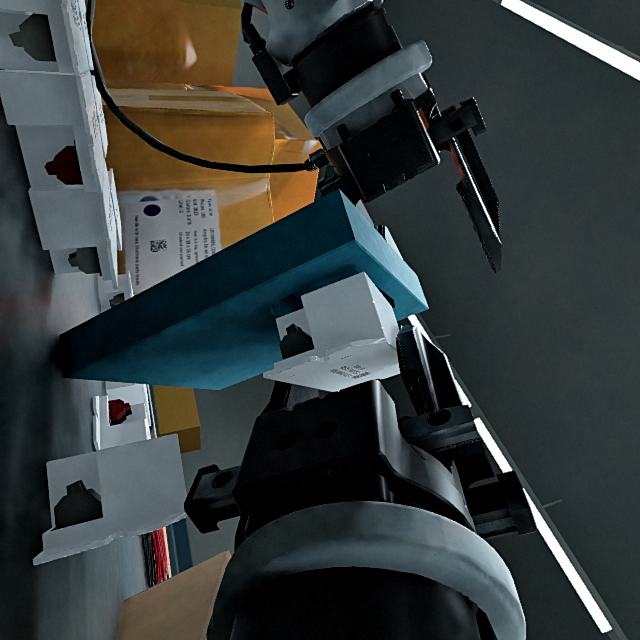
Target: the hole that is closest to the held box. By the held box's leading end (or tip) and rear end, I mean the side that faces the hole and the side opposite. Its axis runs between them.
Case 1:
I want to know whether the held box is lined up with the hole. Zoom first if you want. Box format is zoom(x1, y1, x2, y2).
zoom(200, 150, 430, 380)
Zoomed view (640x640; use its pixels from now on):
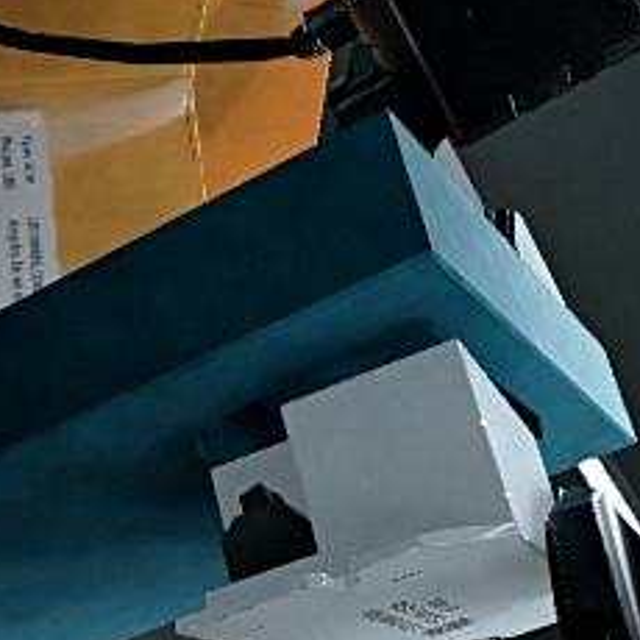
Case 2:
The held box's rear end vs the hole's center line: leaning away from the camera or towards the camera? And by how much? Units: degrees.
1° away
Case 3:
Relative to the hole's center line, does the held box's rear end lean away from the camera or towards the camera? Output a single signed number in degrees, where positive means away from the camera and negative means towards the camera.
1
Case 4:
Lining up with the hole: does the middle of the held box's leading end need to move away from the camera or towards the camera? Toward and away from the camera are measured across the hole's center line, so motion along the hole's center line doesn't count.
Away
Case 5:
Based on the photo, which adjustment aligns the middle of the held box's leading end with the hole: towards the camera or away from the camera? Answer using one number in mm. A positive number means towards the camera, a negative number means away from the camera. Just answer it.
-6.0
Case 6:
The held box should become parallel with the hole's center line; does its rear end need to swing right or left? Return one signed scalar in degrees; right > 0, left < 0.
-1
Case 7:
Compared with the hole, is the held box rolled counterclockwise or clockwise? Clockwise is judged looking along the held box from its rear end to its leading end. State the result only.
Clockwise
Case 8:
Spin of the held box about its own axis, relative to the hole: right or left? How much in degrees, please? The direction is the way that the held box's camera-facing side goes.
6° right
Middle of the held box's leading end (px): (382, 450)
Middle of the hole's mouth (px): (382, 439)
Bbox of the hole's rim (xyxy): [157, 325, 562, 517]
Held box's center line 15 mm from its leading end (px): (411, 545)
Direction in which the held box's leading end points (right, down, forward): [-0.26, -0.92, 0.30]
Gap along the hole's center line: 3.8 mm
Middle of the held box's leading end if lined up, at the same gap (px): (388, 462)
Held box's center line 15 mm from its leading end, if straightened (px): (409, 545)
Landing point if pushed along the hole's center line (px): (375, 427)
